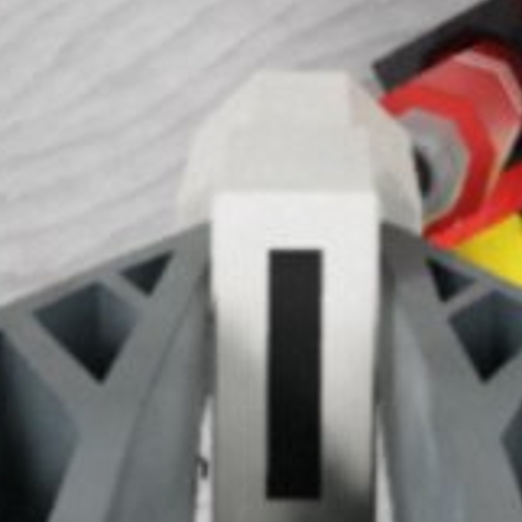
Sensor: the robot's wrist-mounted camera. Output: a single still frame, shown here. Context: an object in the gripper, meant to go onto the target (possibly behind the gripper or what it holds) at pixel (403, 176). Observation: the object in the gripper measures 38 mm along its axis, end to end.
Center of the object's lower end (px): (301, 175)
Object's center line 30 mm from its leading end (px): (296, 321)
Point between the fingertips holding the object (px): (298, 252)
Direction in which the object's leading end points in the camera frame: [0.00, -0.08, 1.00]
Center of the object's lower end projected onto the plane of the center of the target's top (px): (305, 173)
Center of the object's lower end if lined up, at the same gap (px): (401, 179)

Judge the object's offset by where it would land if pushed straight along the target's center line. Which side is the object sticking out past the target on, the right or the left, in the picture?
left

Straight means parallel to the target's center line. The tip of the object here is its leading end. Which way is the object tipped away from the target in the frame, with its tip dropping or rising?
rising

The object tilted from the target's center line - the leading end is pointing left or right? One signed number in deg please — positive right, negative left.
-9

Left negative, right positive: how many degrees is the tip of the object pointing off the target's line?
-9°

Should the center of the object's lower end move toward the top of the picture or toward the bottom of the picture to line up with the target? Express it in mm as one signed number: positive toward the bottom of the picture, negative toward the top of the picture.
0.2
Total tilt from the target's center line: 13 degrees
